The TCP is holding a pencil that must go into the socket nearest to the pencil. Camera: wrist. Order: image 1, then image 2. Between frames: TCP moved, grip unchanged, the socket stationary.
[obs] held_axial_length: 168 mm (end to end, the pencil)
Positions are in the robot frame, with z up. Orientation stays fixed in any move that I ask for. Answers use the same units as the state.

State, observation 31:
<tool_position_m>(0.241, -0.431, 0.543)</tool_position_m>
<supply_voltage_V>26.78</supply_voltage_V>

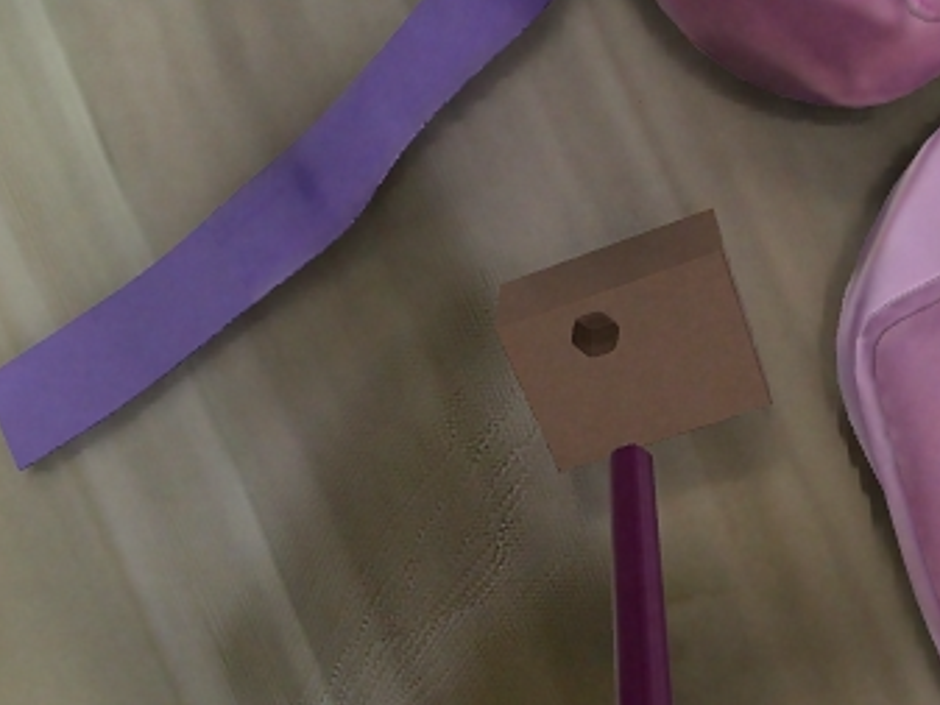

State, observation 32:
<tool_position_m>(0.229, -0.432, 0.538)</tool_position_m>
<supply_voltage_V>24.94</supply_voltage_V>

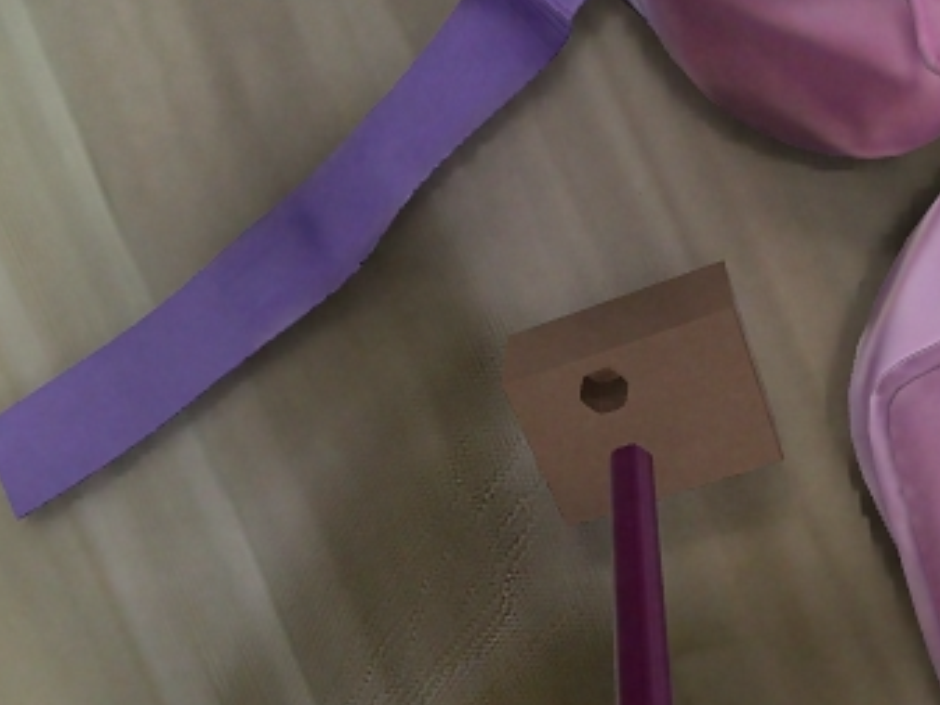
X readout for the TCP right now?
0.229
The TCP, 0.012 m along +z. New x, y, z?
(0.229, -0.432, 0.550)
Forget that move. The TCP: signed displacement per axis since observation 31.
(-0.012, -0.001, -0.005)
